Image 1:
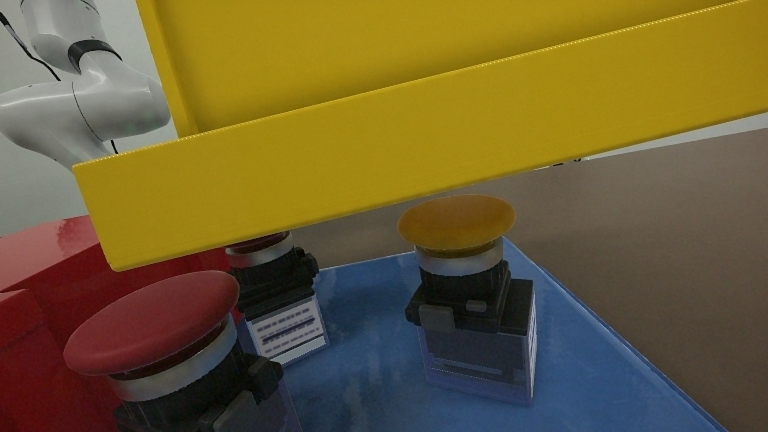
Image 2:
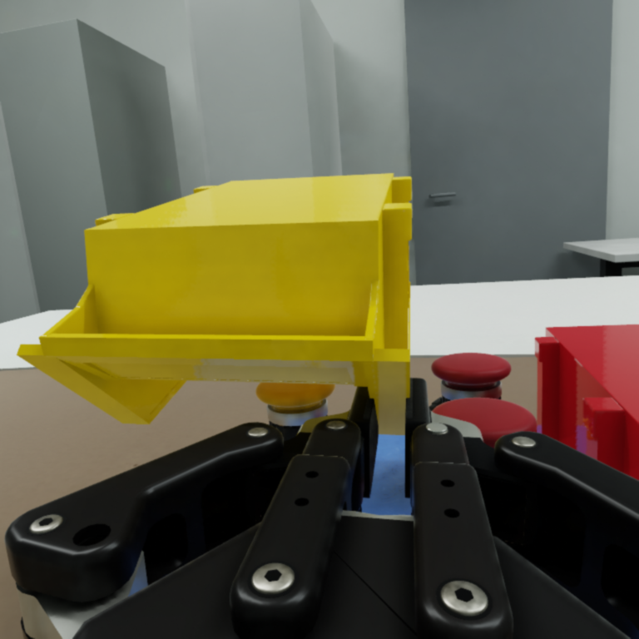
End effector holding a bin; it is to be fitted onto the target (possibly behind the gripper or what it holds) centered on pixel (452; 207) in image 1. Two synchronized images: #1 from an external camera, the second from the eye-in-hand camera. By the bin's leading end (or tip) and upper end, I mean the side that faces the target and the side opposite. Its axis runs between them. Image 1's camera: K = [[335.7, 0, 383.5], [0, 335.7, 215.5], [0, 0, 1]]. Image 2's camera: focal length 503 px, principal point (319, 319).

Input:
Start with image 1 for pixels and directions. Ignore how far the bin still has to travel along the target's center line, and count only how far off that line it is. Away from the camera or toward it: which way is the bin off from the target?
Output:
toward

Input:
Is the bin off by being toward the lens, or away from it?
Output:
Toward the lens, 1 mm.

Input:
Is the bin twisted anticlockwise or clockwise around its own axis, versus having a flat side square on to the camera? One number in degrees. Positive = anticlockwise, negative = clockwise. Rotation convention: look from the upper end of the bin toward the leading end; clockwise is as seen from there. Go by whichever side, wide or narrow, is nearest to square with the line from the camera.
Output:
11

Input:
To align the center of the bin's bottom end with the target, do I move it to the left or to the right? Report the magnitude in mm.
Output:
Right, 2 mm

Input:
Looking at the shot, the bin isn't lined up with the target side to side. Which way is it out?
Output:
Left

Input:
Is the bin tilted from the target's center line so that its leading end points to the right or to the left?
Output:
Right

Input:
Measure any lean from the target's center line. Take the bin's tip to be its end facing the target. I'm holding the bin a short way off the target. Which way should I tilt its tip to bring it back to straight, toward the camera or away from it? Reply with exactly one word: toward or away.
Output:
away

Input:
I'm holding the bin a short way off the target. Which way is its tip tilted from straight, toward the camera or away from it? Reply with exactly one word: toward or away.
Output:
toward
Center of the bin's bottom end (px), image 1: (439, 165)
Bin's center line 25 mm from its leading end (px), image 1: (423, 88)
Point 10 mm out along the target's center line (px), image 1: (449, 179)
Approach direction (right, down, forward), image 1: [0.18, 0.93, 0.31]
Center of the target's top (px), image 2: (294, 380)
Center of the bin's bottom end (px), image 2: (297, 350)
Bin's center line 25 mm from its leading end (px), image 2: (293, 302)
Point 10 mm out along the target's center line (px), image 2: (292, 361)
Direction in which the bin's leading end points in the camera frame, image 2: [0.06, 0.93, 0.36]
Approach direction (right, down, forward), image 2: [0.08, 0.98, 0.19]
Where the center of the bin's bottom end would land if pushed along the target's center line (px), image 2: (300, 379)
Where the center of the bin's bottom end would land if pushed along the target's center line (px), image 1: (445, 210)
